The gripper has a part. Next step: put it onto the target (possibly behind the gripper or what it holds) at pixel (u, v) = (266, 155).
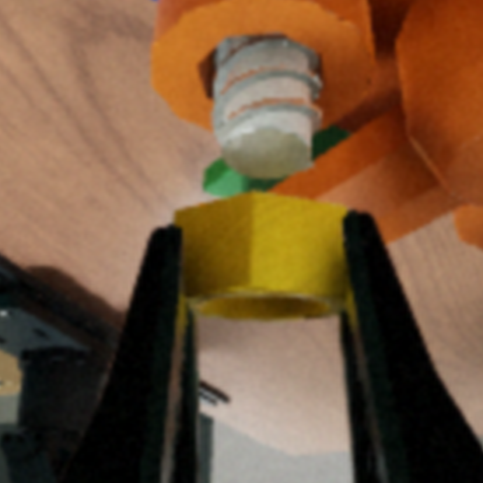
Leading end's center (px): [264, 221]
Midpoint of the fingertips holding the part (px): [262, 232]
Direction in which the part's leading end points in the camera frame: [0.01, -0.95, 0.30]
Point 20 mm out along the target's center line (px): [266, 257]
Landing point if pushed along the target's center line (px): [264, 179]
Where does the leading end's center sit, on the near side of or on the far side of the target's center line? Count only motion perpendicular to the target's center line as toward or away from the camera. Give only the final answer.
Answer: Far side
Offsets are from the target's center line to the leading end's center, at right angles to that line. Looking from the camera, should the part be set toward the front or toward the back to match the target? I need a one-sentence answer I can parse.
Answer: It should be set toward the front.
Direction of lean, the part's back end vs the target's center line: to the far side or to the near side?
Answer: Far side
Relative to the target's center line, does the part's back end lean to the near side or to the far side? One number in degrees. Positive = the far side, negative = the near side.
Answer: 12
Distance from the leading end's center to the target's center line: 7.9 mm
